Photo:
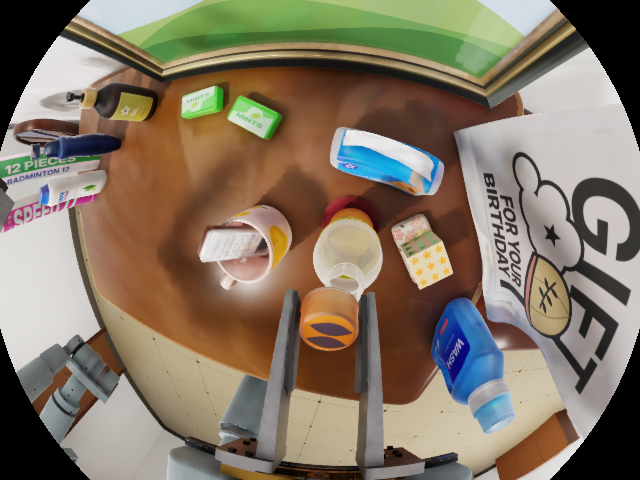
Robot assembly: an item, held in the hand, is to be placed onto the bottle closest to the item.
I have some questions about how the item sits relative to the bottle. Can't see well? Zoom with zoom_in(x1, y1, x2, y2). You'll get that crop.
zoom_in(250, 230, 400, 380)
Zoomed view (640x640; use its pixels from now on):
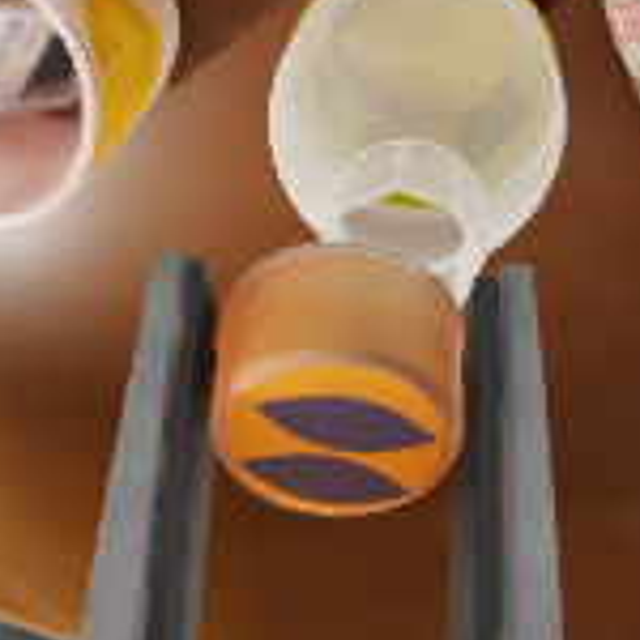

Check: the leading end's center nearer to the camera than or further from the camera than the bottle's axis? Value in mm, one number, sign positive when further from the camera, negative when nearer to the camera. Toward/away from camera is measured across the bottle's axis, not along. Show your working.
Leading end at x=341, y=337, bottle at x=400, y=259
Gap along the axis ≈ 32.0 mm
Pushed straight on, it lands at x=363, y=227
Its miss has a component of 26.2 px nearer to the camera
Scale that way ≈ 5.16 px/mm
Offset = 26.2 / 5.16 = 5.1 mm
So: -5.1

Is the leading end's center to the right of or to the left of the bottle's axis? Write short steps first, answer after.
Leading end at x=341, y=337, bottle at x=400, y=259
Gap along the axis ≈ 32.0 mm
Pushed straight on, it lands at x=363, y=227
Its miss has a component of 41.6 px to the left
Scale that way ≈ 5.98 px/mm
Offset = 41.6 / 5.98 = 7.0 mm
So: Left

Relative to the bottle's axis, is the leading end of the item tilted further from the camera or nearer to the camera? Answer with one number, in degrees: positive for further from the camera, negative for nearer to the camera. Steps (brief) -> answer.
If it were straight, the item would be seen about 36° from end-on
It's seen about 41° from end-on
Its rear end leans 41 - 36 = 5° further from the camera, so its leading end points nearer to the camera
So: -5

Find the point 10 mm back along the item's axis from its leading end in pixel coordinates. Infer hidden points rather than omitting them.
x=338, y=387

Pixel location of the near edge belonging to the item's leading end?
x=356, y=239

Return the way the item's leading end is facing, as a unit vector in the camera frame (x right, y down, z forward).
[0.07, -0.41, 0.91]

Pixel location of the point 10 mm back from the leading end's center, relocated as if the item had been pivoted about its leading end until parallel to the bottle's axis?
x=332, y=381
